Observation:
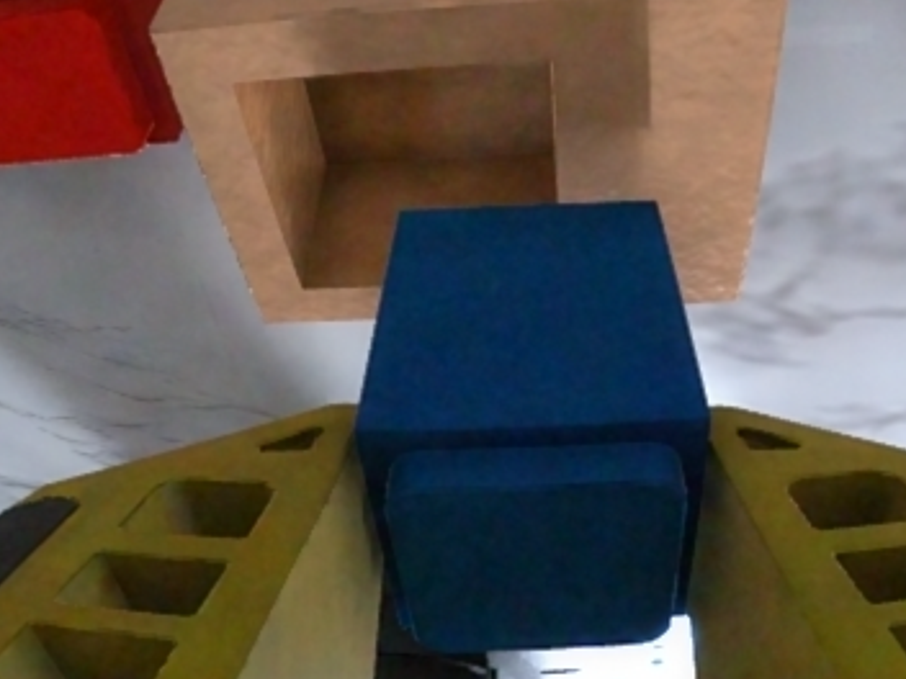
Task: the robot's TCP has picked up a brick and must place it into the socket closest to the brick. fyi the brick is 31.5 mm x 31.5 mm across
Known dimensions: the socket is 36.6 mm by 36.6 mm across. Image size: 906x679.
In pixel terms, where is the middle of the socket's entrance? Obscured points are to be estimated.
[410, 189]
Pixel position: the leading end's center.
[532, 308]
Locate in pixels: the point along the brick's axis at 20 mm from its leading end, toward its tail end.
[535, 414]
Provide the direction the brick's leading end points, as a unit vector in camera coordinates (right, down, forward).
[-0.01, -0.50, 0.86]
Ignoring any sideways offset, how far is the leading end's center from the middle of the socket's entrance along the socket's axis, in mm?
7 mm
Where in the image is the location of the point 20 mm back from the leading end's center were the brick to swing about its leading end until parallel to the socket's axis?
[536, 442]
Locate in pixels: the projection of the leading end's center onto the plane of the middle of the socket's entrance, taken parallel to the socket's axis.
[531, 267]
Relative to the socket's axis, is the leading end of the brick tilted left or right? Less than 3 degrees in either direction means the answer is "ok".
ok
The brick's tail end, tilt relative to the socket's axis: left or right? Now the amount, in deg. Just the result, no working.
1 degree left
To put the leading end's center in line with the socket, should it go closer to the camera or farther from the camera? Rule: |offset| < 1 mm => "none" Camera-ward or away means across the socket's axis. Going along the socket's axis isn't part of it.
closer
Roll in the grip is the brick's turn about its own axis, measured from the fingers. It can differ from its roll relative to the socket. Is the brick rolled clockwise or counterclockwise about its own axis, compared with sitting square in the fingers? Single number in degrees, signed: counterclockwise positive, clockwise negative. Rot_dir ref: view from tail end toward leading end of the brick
2
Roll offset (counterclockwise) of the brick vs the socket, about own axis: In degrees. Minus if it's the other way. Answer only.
-1
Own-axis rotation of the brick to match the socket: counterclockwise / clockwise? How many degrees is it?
1 degree counterclockwise
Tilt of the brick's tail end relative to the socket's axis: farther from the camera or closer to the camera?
closer
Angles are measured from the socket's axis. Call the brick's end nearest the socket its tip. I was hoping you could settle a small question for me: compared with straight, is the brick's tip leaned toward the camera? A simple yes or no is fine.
No
